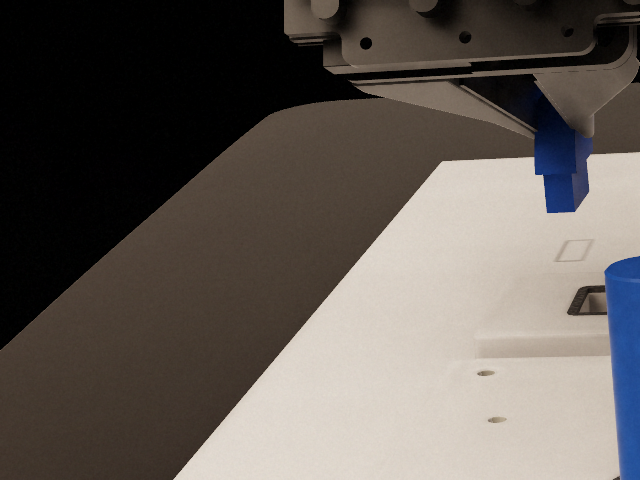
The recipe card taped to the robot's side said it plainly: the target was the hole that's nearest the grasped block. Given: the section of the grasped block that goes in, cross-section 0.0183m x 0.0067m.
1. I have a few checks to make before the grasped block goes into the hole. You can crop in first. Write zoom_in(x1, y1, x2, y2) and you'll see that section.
zoom_in(370, 120, 640, 390)
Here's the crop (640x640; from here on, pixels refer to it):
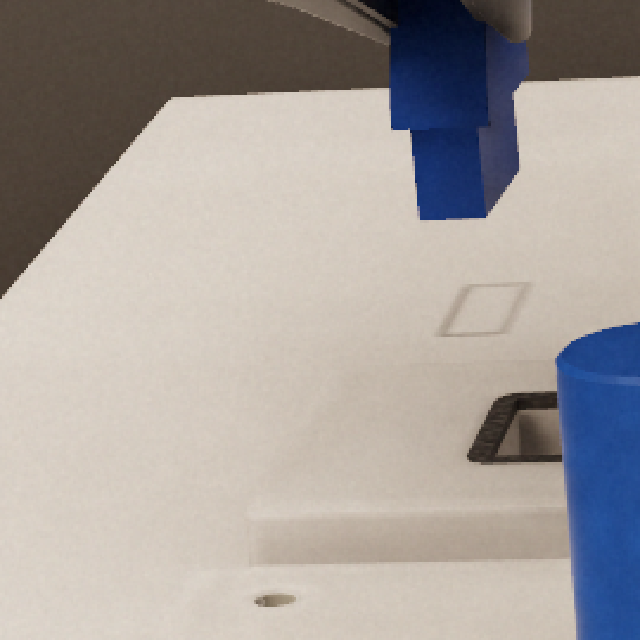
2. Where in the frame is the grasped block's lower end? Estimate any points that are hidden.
[470, 194]
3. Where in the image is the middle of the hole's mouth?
[539, 426]
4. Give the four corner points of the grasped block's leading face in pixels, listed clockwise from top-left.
[455, 171], [520, 168], [485, 218], [418, 221]
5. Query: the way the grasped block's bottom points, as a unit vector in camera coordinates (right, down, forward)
[0.12, 0.96, 0.26]
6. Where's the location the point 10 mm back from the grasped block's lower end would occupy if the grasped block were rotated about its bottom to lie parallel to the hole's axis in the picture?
[462, 96]
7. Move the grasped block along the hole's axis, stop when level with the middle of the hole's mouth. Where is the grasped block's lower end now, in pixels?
[487, 406]
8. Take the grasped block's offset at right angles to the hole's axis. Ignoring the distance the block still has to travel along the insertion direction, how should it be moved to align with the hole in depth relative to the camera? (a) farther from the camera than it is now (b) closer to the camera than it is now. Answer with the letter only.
b
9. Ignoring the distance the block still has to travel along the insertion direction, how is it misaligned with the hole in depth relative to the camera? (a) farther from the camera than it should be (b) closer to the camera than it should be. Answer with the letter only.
a
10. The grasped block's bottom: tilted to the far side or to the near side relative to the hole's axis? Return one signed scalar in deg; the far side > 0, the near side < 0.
1
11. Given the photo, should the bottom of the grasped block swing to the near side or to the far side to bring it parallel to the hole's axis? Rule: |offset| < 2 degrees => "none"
none
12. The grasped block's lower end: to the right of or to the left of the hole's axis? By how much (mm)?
5 mm left
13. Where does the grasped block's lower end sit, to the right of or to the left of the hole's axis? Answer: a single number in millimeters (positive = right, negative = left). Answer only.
-5
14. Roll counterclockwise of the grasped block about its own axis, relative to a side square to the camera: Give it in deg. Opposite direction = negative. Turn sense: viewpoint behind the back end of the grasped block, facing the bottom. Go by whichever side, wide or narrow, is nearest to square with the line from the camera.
-13
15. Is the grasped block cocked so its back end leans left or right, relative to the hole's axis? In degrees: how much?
1 degree left
